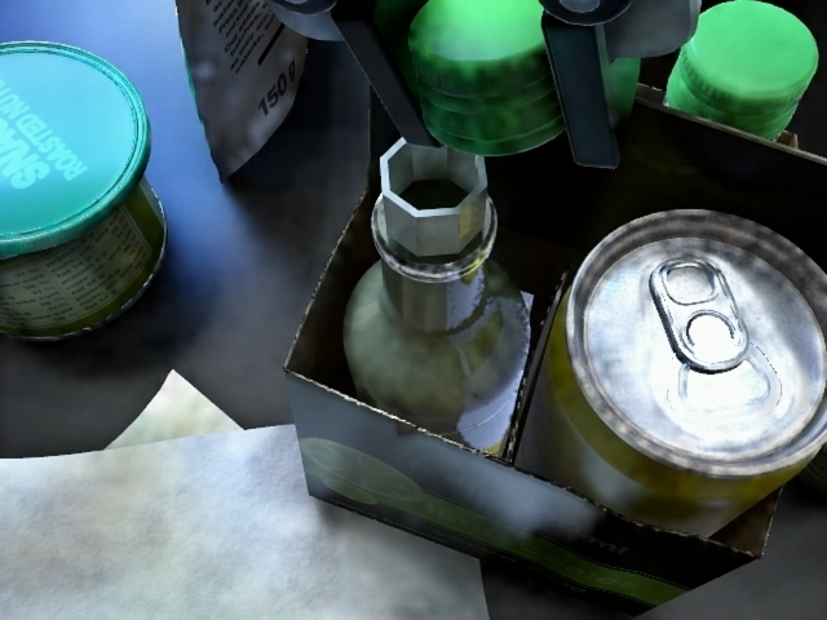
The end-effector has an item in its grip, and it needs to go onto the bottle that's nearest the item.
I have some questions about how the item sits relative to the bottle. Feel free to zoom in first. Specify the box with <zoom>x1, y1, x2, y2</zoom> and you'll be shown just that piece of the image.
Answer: <zoom>230, 0, 690, 460</zoom>
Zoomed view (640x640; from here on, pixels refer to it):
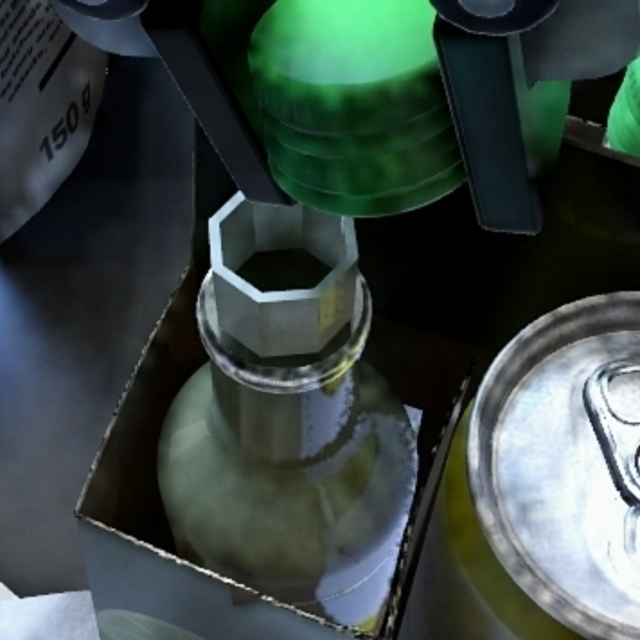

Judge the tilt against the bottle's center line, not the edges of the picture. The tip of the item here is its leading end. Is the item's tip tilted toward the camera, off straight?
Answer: Yes.

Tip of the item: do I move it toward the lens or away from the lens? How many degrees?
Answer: Away from the lens, 13°

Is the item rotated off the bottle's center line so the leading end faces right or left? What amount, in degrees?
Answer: Right, 10 degrees

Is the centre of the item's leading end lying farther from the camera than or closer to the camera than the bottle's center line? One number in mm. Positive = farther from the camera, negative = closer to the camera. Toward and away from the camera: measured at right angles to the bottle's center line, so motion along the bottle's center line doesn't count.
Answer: -1.4

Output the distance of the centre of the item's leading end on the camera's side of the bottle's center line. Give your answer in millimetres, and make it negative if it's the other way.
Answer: +1.4
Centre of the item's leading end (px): (381, 153)
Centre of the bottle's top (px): (283, 237)
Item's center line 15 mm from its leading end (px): (364, 38)
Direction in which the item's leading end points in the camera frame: [0.20, 0.64, 0.75]
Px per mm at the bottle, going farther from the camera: 6.2
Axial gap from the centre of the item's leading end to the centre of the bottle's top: 19.0 mm
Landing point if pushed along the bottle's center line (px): (371, 249)
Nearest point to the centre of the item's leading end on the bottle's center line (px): (281, 141)
